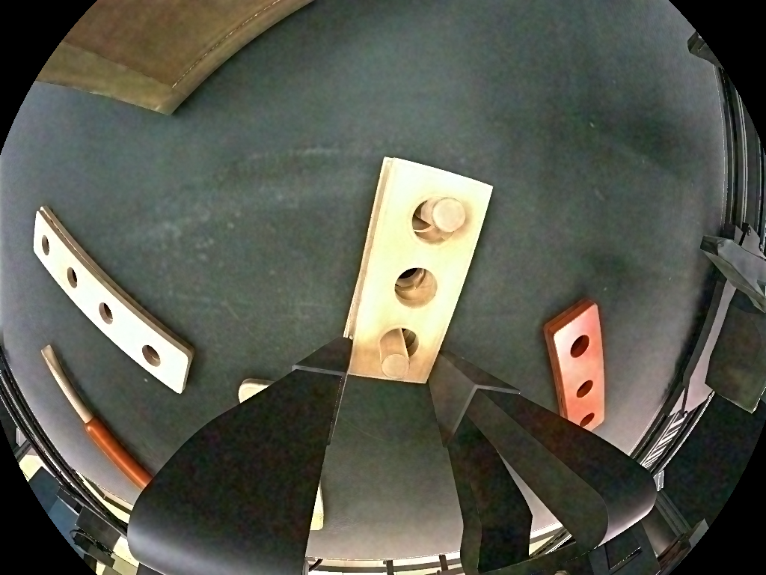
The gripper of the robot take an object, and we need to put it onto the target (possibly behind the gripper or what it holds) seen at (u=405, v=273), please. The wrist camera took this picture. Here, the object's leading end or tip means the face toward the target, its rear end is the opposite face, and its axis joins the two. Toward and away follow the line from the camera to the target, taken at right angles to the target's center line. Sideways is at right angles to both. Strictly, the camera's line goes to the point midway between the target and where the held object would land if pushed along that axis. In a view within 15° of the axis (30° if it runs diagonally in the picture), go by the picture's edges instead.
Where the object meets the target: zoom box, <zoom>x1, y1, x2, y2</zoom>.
<zoom>190, 0, 640, 450</zoom>
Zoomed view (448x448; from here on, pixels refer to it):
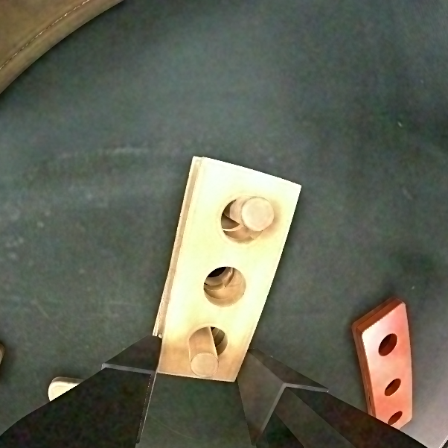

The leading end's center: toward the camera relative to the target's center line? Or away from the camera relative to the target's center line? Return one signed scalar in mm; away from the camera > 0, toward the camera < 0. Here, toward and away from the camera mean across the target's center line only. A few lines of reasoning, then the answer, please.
Leading end at [220, 282], target at [214, 272]
Gap along the axis ≈ 5.0 mm
Pushed straight on, it lands at [217, 277]
Its miss has a component of 5.9 px away from the camera
Scale that way ≈ 2.94 px/mm
Offset = 5.9 / 2.94 = 2.0 mm
Answer: 2.0

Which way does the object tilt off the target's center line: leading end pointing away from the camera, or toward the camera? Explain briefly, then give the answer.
If it were straight, the object would be seen about 21° from end-on
It's seen about 25° from end-on
Its rear end leans 25 - 21 = 4° away from the camera, so its leading end points toward the camera
Answer: Toward
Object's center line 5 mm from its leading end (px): [223, 288]
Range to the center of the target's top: 8.9 cm
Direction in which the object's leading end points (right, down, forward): [-0.07, -0.39, 0.92]
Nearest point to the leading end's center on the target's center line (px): [216, 277]
